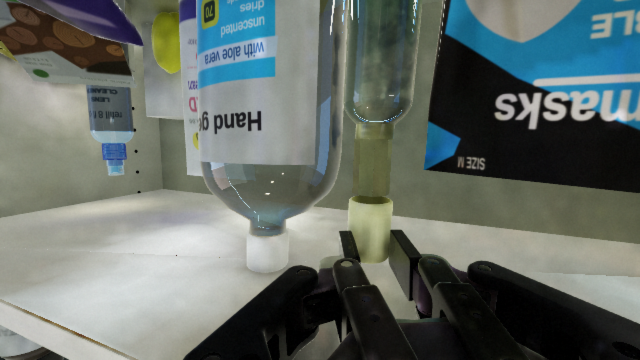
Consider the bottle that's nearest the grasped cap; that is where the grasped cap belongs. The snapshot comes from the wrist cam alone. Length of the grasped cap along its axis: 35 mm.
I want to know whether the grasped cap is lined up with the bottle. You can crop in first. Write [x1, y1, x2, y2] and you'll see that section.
[330, 180, 430, 280]
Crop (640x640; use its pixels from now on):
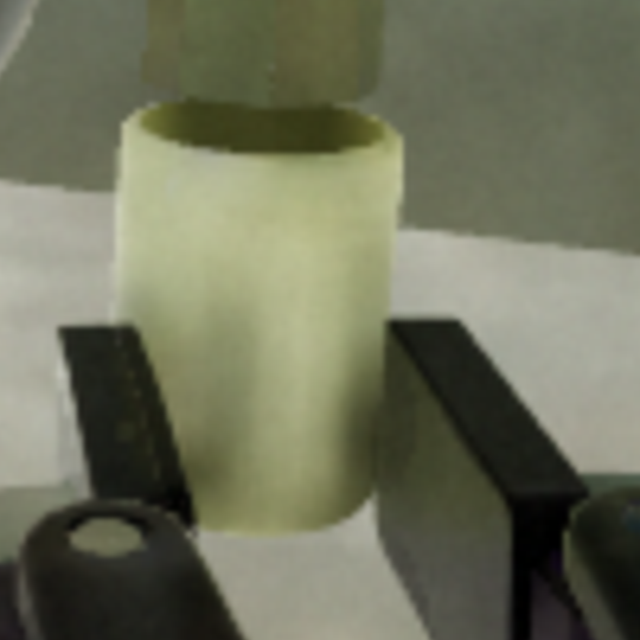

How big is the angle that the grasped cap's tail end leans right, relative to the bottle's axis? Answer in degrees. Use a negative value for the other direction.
0

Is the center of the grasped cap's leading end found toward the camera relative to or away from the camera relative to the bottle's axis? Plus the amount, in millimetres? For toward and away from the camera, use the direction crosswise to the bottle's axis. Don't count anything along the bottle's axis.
Can't tell exactly from this view: somewhere between 2.0 mm toward and 12.0 mm away. A closer look or another angle would help.

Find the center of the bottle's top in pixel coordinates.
(260, 84)

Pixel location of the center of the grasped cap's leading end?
(261, 123)

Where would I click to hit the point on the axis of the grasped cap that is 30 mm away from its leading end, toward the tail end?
(248, 437)

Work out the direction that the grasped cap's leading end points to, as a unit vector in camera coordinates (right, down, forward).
[0.01, -0.98, -0.18]

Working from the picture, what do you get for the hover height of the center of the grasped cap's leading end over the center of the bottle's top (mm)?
3.5 mm

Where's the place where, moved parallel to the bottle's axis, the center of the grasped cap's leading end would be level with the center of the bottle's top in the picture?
(263, 85)
